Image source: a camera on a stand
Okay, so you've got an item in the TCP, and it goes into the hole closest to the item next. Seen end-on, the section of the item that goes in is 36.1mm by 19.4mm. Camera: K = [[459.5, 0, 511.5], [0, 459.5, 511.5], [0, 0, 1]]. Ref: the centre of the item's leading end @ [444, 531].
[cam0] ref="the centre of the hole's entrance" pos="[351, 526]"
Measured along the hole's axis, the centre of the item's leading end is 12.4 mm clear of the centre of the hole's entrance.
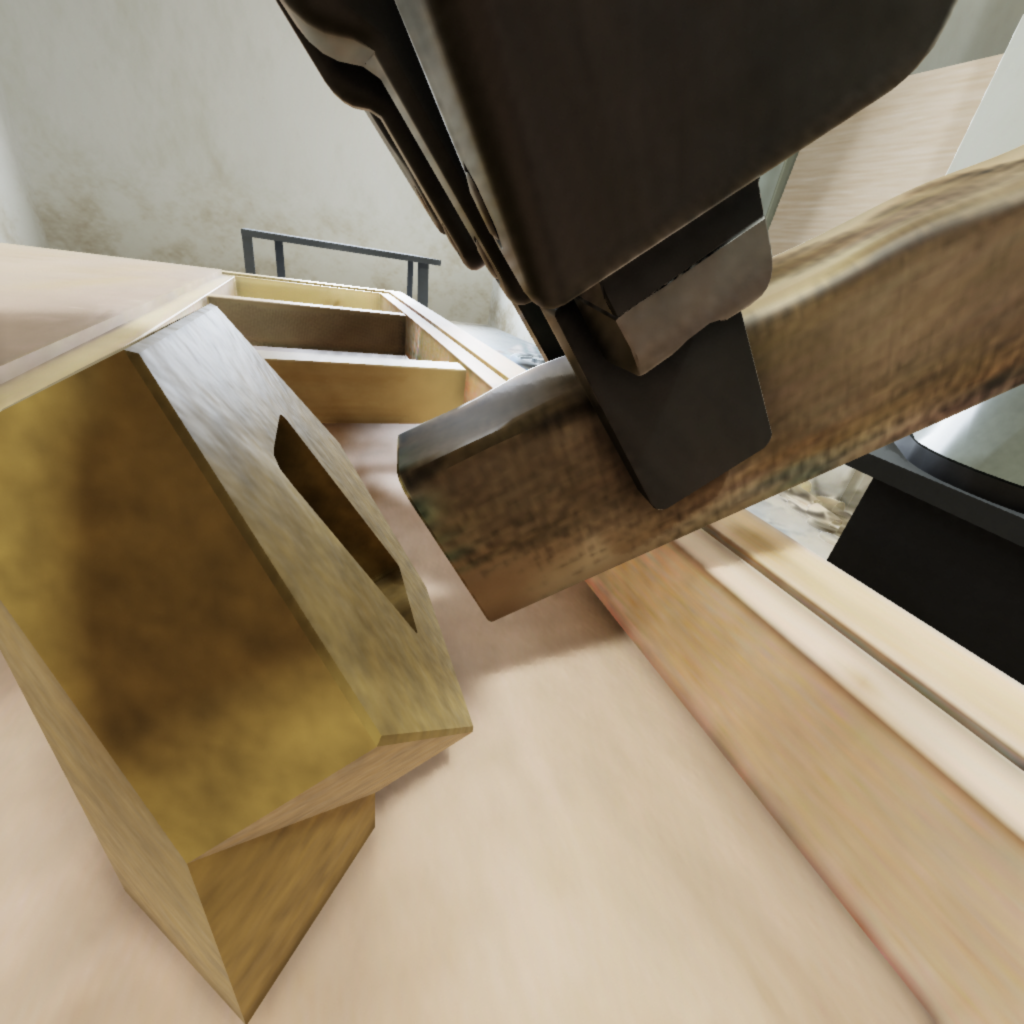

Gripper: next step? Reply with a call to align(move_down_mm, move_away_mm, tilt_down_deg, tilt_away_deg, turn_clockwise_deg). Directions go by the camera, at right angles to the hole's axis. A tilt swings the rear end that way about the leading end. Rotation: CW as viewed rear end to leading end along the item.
align(-8.9, -8.5, -5, 8, 0)
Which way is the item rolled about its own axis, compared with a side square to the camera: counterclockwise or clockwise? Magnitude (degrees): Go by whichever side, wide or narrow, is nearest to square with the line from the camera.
34° counterclockwise
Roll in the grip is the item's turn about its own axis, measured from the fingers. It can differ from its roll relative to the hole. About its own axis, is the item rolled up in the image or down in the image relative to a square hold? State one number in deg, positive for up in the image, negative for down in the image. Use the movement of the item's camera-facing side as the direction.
3
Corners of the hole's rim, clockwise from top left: [280, 411], [399, 566], [418, 635], [271, 460]
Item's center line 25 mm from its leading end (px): [564, 475]
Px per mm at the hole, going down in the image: 6.0
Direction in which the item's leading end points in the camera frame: [-0.91, 0.42, 0.05]
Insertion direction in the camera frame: [-0.86, 0.50, -0.09]
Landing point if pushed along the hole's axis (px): [386, 564]
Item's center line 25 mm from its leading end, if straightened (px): [556, 466]
